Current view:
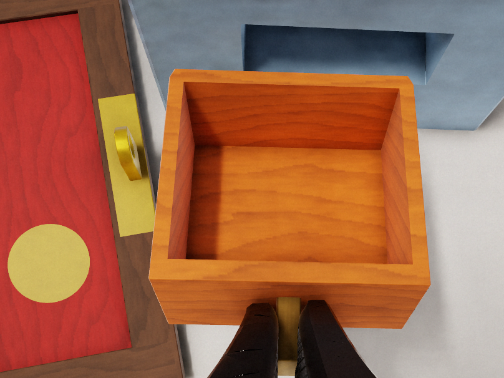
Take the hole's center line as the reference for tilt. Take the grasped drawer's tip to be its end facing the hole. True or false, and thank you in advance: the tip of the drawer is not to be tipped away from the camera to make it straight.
True
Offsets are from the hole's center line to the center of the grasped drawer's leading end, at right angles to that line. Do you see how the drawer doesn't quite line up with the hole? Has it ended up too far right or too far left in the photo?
It's ended up too far left.
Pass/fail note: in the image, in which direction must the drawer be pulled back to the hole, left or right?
Right
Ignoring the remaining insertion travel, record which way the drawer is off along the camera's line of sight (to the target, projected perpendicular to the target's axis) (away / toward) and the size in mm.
Toward, 20.4 mm
